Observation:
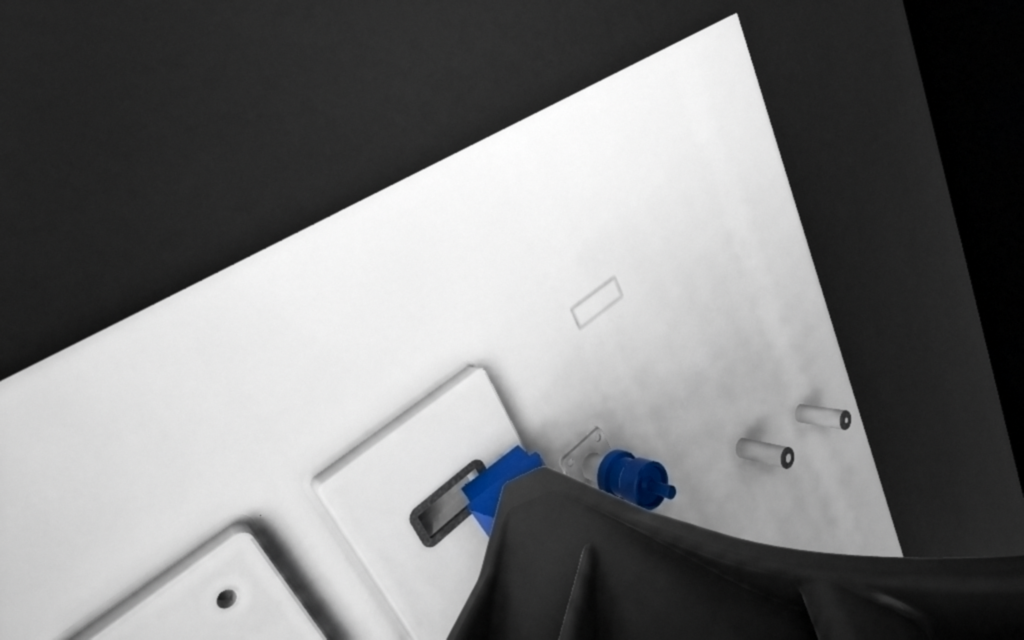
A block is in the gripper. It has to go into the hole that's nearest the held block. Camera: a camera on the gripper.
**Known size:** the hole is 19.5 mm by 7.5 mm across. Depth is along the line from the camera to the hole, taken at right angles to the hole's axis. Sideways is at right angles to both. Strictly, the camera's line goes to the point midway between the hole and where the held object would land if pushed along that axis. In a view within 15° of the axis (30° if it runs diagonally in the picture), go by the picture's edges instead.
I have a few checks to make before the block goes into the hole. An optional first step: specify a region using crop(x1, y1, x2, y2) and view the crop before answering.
crop(400, 360, 610, 570)
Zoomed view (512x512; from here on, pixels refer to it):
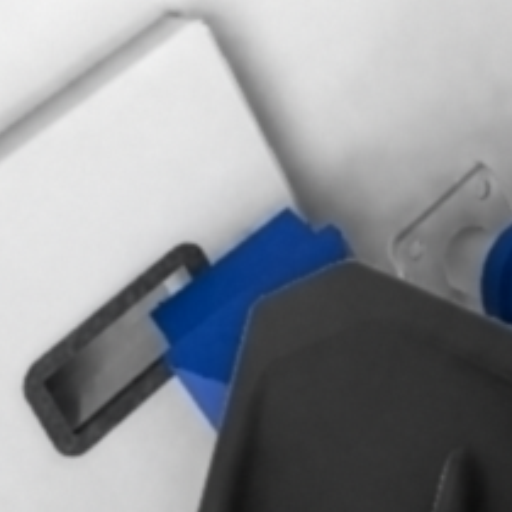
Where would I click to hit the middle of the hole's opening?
[132, 347]
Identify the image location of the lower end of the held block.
[233, 282]
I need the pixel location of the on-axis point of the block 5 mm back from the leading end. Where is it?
[252, 302]
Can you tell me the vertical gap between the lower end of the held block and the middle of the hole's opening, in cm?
0.3 cm
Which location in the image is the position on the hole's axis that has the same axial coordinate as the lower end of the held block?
[145, 355]
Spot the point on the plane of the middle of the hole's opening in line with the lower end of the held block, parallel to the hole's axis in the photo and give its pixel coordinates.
[219, 275]
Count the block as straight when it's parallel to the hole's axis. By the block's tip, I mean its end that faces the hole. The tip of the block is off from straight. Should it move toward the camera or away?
toward
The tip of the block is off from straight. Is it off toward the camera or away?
away
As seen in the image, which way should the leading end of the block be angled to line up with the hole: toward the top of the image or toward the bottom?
bottom
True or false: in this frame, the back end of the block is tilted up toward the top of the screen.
False
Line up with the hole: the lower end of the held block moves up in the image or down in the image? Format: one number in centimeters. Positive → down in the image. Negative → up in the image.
1.0
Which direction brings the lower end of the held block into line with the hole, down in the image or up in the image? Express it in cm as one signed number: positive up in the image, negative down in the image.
-1.0
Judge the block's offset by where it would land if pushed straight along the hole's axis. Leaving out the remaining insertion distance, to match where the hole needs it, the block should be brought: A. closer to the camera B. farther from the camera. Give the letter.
A
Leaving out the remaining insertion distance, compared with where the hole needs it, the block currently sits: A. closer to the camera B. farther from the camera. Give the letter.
B
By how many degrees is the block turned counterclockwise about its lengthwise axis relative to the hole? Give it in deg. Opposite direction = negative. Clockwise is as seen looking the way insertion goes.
5
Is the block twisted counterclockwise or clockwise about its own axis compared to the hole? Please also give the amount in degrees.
Counterclockwise, 5°
